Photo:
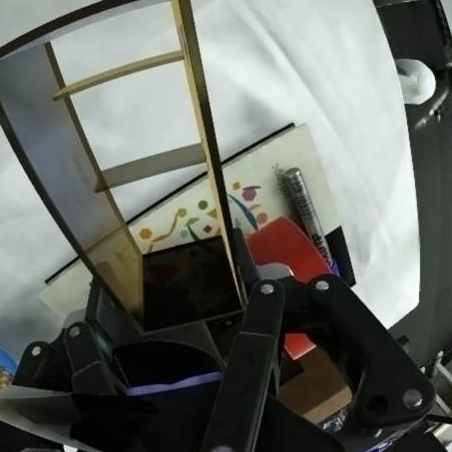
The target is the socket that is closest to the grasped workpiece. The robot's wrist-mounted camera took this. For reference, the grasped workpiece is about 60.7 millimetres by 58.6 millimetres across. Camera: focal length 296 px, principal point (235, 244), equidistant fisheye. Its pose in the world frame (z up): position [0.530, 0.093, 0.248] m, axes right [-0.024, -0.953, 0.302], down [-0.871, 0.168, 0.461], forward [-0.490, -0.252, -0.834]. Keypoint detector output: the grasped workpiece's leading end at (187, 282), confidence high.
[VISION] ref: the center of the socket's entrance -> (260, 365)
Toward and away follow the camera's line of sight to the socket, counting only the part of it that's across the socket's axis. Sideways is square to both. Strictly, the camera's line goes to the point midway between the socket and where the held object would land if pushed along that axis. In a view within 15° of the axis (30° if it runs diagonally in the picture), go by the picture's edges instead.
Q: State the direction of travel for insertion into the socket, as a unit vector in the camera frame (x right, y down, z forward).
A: [0.42, 0.72, 0.55]

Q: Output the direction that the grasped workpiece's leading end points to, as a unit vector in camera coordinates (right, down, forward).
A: [0.13, 0.68, 0.72]

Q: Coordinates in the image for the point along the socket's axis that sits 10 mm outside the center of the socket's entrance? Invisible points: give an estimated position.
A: (256, 360)

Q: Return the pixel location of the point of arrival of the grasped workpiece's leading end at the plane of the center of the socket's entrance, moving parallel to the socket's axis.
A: (265, 375)

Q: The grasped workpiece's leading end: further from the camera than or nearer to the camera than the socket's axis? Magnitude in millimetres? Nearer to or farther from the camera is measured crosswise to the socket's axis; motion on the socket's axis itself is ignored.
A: nearer, 12.7 mm

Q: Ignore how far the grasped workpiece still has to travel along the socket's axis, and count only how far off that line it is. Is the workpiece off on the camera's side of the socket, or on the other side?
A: the camera's side

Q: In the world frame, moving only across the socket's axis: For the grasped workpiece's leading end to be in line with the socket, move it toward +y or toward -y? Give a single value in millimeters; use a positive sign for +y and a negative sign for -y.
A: 0.3

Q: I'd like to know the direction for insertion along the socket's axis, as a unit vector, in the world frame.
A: [-0.91, -0.42, 0.00]

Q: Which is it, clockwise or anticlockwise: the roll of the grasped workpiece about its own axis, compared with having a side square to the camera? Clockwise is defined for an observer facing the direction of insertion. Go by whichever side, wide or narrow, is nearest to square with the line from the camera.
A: clockwise

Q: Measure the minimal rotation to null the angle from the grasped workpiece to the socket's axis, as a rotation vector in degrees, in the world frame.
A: [-6, 13, 13]

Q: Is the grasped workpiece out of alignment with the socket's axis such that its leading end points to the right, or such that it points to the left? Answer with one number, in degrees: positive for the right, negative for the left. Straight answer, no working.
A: -10

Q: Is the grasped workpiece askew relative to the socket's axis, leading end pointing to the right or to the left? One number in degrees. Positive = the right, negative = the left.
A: -10

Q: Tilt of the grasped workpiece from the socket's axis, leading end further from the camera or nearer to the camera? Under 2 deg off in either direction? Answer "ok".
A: further

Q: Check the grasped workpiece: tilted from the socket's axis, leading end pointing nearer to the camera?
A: no

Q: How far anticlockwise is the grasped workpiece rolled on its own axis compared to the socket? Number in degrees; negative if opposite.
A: -11

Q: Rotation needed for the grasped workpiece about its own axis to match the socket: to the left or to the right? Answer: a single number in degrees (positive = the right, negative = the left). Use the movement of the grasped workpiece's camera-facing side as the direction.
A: 11
